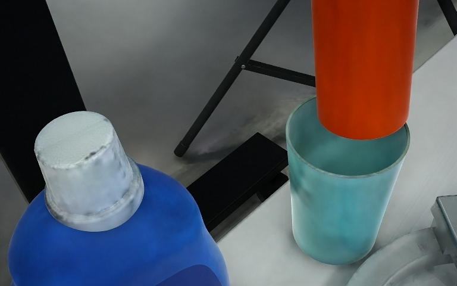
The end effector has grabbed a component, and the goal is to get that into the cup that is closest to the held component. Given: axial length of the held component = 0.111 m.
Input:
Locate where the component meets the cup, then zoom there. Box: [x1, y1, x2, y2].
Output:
[177, 0, 457, 280]
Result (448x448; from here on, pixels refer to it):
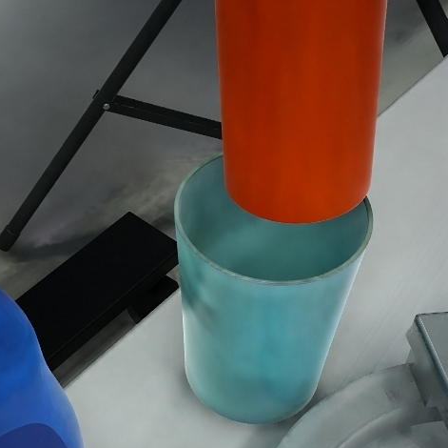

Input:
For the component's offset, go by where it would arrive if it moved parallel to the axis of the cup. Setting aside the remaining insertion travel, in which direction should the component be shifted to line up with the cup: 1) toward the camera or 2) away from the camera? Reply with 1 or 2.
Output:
1

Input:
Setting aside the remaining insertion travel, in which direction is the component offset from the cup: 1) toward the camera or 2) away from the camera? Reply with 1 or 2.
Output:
2

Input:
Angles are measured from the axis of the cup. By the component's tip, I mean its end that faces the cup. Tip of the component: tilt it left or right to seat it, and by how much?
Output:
Left by 6°

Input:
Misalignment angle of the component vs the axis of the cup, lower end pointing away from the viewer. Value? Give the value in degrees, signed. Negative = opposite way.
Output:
-6

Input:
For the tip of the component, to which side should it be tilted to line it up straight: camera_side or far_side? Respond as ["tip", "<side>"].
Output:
["tip", "far_side"]

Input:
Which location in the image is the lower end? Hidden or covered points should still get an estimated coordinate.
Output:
(296, 180)

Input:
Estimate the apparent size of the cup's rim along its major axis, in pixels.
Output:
190 px

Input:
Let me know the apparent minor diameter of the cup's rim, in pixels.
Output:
130 px

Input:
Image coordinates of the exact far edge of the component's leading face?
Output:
(302, 140)

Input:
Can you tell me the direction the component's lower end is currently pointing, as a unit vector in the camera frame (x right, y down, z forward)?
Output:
[0.14, 0.77, 0.63]

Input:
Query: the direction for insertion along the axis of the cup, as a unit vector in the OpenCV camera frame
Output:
[0.07, 0.69, 0.72]

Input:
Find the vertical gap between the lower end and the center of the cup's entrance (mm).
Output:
4 mm

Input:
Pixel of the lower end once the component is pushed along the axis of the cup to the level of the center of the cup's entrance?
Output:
(294, 193)
